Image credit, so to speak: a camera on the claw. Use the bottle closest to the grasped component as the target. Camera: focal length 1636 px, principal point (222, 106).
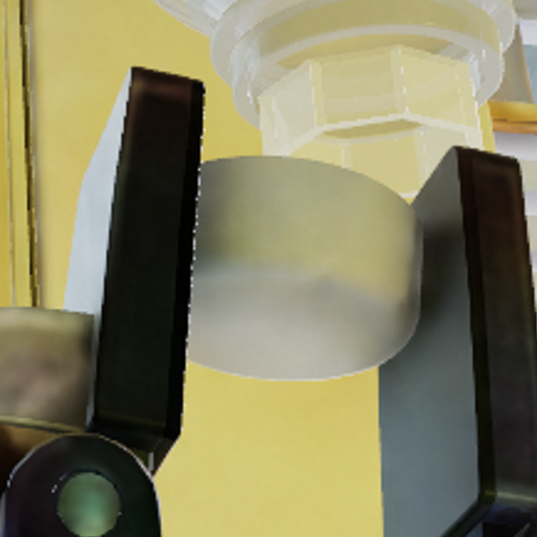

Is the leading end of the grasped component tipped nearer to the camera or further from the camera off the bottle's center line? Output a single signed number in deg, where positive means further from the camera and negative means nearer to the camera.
8
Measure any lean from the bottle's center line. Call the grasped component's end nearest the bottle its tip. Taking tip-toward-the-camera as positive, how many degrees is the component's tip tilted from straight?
-8 degrees
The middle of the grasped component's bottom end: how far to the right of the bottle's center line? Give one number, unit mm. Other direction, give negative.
-10.3
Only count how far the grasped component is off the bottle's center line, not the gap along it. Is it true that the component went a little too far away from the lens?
No
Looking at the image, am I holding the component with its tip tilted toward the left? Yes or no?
No
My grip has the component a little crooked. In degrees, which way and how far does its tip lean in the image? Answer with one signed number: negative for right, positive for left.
-8°
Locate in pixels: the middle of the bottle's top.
(376, 162)
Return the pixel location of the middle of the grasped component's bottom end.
(279, 227)
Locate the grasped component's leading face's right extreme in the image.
(423, 231)
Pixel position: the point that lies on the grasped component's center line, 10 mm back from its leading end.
(272, 320)
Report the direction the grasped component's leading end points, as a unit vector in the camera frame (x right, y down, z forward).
[0.09, -0.84, 0.54]
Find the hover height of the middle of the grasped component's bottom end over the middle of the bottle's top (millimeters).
6.6 mm
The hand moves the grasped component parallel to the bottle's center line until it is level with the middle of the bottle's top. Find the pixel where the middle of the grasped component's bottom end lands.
(273, 165)
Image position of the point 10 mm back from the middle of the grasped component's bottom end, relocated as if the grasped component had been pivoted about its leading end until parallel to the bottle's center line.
(287, 324)
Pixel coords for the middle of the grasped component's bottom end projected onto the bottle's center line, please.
(383, 223)
